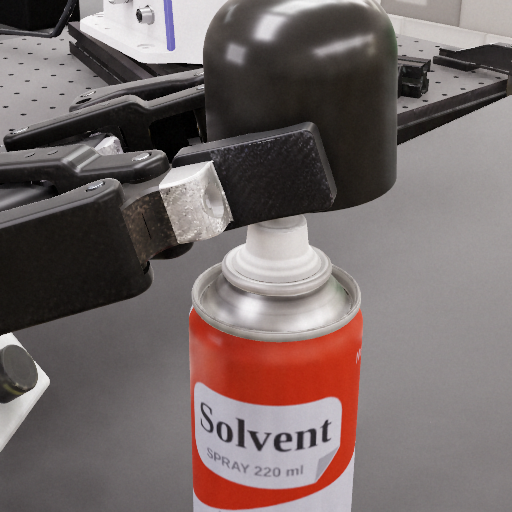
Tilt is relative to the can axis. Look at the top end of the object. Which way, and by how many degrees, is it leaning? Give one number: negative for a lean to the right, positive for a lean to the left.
+3°
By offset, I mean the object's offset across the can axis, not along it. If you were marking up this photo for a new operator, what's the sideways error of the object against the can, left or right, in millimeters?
Right, 6.7 mm
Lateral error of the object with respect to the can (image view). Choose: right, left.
Right
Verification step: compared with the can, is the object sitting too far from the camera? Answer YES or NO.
YES
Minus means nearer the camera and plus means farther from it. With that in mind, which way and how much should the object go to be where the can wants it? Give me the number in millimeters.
-2.4 mm
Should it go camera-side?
Yes.
